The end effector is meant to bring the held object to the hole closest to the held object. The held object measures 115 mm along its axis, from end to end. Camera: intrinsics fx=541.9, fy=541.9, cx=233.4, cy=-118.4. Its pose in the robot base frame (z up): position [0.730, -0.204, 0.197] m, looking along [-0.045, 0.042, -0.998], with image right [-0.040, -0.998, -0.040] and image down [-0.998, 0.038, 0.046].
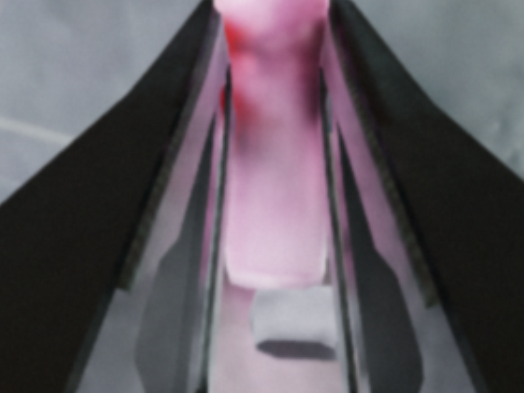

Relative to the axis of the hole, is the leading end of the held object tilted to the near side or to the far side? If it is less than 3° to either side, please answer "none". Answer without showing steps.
Near side
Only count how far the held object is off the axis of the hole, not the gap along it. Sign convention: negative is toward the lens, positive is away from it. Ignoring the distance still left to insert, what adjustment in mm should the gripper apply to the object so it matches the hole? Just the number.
-6
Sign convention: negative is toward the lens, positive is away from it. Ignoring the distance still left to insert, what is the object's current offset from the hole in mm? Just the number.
6
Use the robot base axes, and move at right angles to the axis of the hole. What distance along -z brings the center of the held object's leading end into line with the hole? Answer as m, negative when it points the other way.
-0.006
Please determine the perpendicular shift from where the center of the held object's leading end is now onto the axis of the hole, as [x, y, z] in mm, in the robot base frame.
[-3.8, -5.5, 6.5]
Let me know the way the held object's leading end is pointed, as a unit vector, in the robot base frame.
[-0.97, 0.01, -0.24]
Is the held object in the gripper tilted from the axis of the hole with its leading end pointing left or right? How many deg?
Right, 6°
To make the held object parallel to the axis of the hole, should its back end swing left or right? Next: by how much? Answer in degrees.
Right, 6°
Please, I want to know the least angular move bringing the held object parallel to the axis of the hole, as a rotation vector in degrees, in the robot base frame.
[1, -14, -3]
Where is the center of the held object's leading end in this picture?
(275, 265)
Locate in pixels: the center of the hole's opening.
(303, 320)
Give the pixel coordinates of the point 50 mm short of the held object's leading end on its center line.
(271, 60)
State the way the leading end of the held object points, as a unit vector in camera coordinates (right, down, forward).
[0.04, 0.96, 0.29]
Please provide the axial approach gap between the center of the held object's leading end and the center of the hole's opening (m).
0.005 m
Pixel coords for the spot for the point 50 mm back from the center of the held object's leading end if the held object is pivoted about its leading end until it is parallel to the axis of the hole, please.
(290, 110)
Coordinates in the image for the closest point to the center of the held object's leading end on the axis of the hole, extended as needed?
(305, 308)
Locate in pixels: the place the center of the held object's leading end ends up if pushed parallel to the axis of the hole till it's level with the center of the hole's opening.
(274, 277)
